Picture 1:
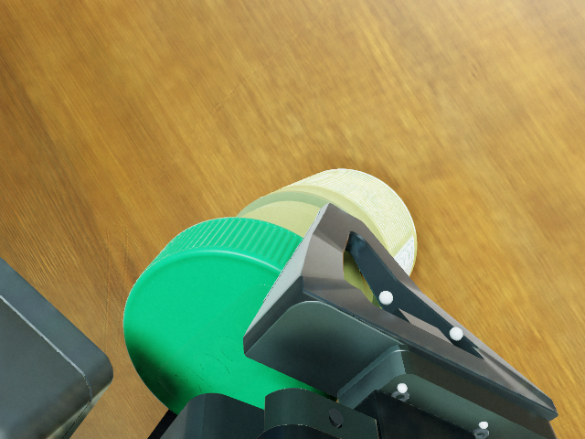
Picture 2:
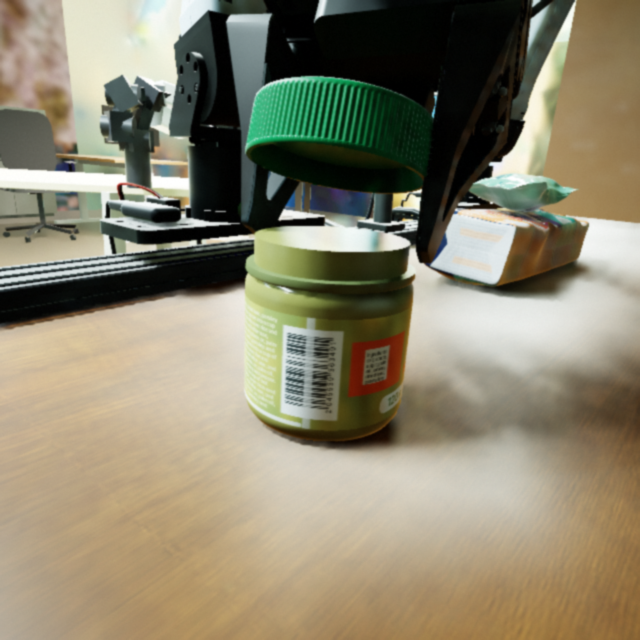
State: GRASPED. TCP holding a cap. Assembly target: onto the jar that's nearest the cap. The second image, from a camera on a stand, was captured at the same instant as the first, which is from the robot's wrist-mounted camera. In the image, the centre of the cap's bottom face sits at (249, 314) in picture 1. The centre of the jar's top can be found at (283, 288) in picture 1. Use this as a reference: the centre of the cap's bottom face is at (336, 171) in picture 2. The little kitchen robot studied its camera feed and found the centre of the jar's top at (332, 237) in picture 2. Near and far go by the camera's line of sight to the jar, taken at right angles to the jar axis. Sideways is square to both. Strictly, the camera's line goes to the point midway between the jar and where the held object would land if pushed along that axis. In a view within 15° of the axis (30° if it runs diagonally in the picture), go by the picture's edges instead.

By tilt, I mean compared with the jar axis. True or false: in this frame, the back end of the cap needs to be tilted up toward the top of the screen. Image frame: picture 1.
True
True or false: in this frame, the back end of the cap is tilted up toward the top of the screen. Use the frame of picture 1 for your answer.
False
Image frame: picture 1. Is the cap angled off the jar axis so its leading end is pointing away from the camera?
Yes
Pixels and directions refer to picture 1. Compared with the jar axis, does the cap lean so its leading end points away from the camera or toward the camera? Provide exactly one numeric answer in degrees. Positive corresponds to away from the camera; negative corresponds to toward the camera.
2
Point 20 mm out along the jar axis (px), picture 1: (256, 310)
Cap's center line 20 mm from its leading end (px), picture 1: (228, 354)
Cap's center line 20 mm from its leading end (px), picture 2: (345, 116)
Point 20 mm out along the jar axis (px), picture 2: (335, 183)
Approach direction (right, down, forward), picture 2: [-0.05, 0.95, 0.32]
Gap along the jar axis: 24.0 mm
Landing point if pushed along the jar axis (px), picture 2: (332, 237)
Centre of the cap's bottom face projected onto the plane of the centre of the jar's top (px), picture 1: (282, 288)
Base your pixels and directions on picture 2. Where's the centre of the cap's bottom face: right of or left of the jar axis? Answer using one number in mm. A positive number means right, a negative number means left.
0.0
